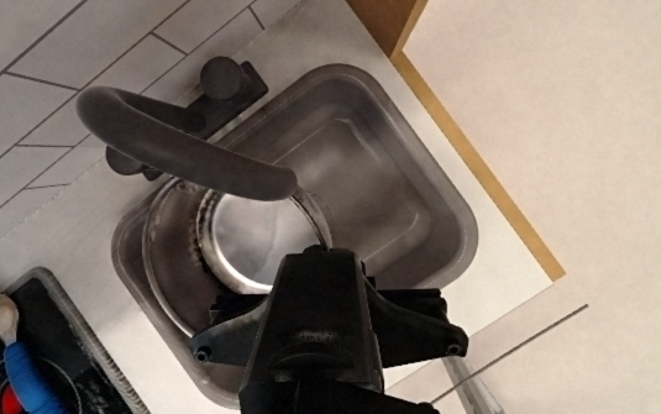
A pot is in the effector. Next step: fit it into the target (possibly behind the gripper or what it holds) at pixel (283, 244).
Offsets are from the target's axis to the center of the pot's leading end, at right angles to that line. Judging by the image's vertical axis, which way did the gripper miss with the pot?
Up
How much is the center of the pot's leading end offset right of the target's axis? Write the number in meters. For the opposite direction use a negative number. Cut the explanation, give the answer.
-0.011
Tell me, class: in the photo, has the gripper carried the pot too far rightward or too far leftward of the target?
It has carried it too far leftward.
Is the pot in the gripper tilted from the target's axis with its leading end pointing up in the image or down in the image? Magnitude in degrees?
up, 10 degrees
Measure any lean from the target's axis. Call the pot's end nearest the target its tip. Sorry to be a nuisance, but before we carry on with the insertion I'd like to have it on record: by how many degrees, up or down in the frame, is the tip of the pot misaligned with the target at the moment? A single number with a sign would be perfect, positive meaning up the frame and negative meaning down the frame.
+10°
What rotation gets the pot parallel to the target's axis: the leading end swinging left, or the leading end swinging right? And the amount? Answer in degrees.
left, 9 degrees
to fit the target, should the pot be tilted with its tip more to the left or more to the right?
left
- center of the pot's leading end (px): (264, 234)
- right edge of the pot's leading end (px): (324, 240)
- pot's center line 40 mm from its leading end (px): (236, 264)
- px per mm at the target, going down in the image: 1.4
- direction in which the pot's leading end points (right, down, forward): [0.24, -0.21, 0.95]
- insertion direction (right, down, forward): [0.09, -0.04, 1.00]
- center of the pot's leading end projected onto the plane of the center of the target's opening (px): (268, 230)
